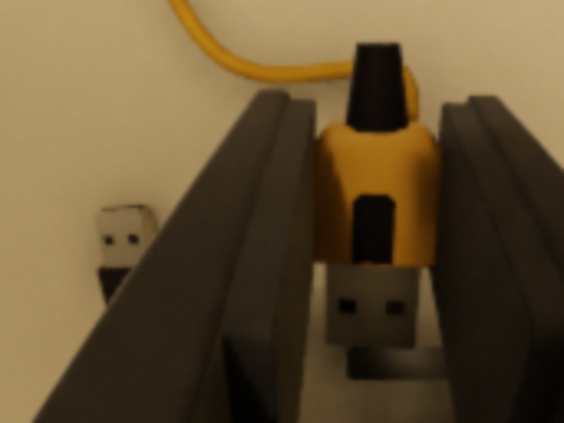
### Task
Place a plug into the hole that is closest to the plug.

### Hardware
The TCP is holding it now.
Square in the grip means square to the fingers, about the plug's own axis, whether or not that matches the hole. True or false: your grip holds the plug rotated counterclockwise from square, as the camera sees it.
False
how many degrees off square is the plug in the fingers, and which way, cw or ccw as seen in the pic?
6° cw
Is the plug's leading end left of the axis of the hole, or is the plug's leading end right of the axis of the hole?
left
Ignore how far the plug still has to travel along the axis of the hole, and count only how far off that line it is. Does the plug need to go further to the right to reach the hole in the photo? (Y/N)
Y
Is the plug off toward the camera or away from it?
away
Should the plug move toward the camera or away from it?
toward
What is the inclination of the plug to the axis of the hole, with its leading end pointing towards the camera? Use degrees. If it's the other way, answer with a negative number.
-3
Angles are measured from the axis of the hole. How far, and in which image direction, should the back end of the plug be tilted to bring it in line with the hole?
2° to the left
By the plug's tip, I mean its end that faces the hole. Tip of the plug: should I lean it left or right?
Right.
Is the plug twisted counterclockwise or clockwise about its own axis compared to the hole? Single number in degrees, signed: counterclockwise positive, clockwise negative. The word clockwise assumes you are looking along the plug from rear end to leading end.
-2
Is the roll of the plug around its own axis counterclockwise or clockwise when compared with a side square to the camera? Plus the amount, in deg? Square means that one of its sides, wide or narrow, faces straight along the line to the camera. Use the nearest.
clockwise, 3°
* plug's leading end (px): [370, 339]
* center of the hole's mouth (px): [410, 362]
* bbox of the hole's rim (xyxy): [340, 345, 480, 379]
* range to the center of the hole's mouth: 8.1 cm
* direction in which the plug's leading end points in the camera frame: [0.00, 0.99, 0.17]
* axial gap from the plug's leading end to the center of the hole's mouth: 2.2 mm
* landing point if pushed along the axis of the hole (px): [370, 352]
